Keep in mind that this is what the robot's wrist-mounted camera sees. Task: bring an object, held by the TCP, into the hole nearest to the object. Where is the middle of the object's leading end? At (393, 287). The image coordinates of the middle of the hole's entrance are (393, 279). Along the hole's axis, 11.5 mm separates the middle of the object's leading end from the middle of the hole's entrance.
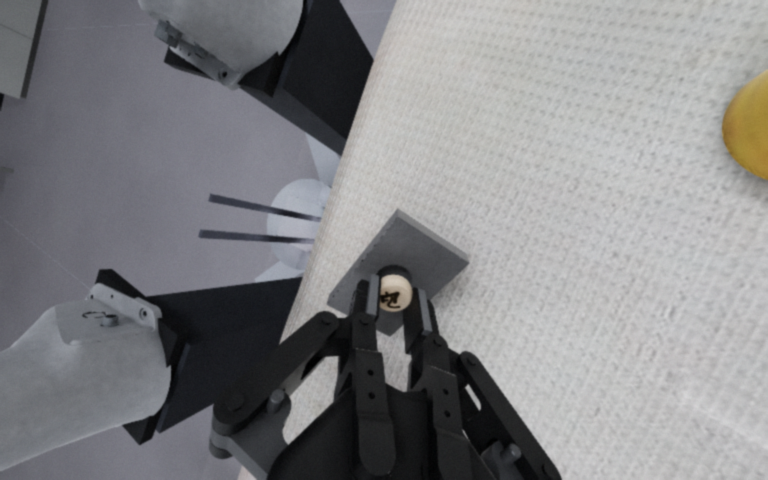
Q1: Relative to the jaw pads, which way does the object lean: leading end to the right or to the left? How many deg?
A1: left, 0.5 degrees

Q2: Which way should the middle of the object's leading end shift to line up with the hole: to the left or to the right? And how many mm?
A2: right, 0.4 mm

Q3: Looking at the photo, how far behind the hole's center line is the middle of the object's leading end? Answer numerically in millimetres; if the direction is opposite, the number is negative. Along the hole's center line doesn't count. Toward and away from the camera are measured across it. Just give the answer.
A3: -2.6
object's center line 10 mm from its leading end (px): (393, 297)
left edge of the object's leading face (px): (375, 287)
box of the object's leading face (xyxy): [375, 273, 410, 300]
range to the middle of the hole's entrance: 19.8 cm
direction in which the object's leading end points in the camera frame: [0.02, -0.50, 0.86]
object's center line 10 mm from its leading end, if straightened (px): (392, 298)
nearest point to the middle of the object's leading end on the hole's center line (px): (393, 290)
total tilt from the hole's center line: 1.7 degrees
